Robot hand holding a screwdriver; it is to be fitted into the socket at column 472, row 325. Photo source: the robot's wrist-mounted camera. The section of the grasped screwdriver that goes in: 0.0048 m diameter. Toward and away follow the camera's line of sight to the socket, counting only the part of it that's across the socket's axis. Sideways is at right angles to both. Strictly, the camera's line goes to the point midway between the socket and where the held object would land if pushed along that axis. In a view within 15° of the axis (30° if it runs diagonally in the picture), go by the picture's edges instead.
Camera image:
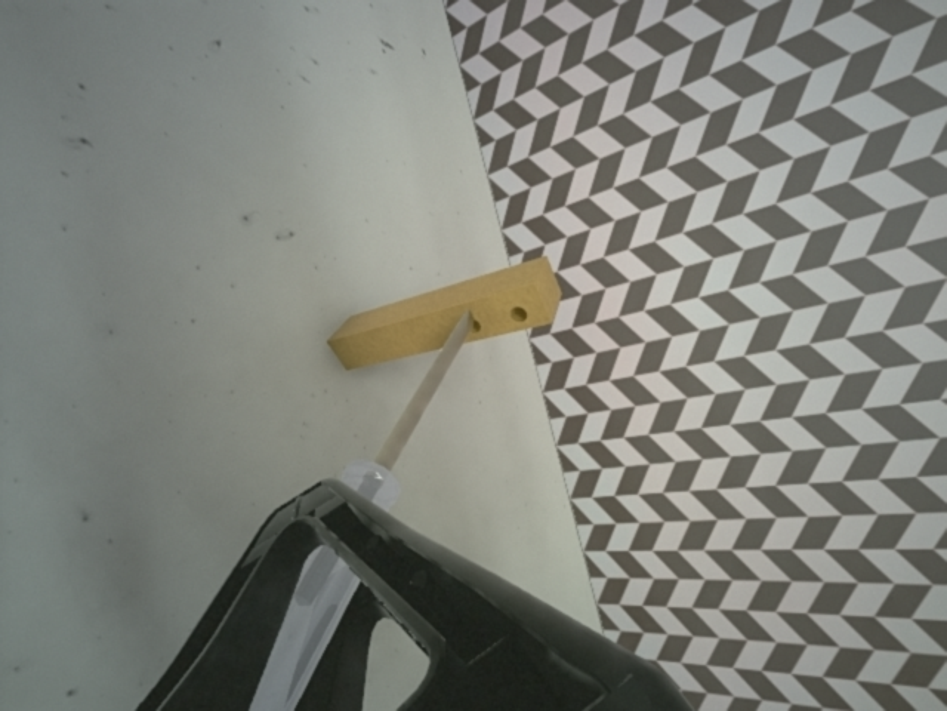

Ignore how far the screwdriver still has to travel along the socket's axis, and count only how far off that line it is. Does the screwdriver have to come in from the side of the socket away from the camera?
No
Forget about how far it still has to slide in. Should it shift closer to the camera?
No
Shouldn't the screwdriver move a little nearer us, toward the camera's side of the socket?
No
